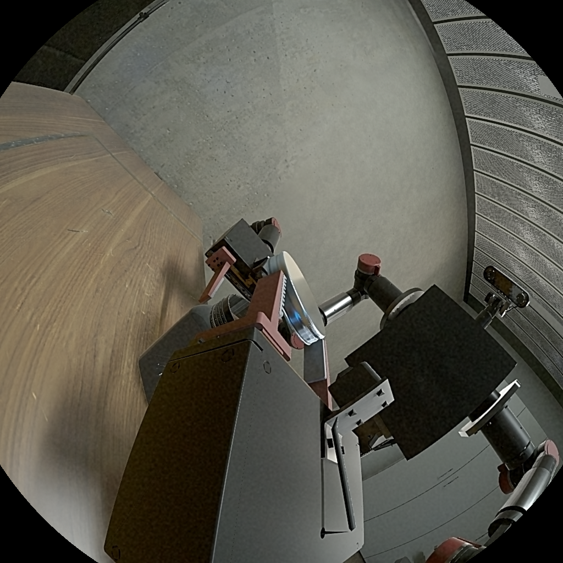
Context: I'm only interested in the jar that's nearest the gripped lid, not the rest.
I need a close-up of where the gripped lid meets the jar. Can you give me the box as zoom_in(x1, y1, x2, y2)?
zoom_in(200, 220, 350, 370)
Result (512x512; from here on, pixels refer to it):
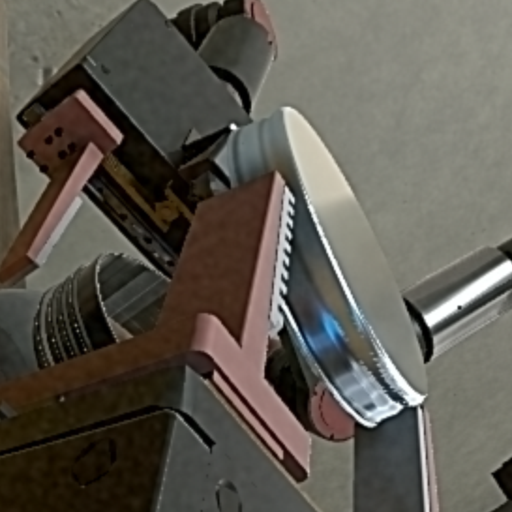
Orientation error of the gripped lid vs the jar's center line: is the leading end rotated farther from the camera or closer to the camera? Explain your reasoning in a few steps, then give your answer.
If it were straight, the gripped lid would be seen about 82° from end-on
It's seen about 78° from end-on
Its back end leans 82 - 78 = 4° closer to the camera, so its leading end points farther from the camera
Answer: Farther
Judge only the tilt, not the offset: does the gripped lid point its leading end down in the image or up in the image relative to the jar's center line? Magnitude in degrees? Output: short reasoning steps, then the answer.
Leading end at (307, 278)
10 mm back along its center line: (342, 261)
If it were straight, that would be at (337, 254)
The difference has a component of 8.3 px down in the image
At about 3.93 px/mm, that's 8.3 / 3.93 = 2.1 mm
Its back end leans asin(2.1 / 10) = 12° that way, so its leading end points up in the image
Answer: 12 deg up
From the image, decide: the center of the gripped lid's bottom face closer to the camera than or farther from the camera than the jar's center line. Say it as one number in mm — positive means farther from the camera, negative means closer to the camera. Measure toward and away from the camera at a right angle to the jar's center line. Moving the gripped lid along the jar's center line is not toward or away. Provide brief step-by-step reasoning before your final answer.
Leading end at (307, 278), jar at (194, 363)
Gap along the axis ≈ 37.9 mm
Pushed straight on, it lands at (194, 363)
Its miss has a component of 0.2 px closer to the camera
Scale that way ≈ 1.19 px/mm
Offset = 0.2 / 1.19 = 0.2 mm
Answer: -0.2
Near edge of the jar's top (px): (150, 396)
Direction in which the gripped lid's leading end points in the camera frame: [-0.88, 0.43, 0.21]
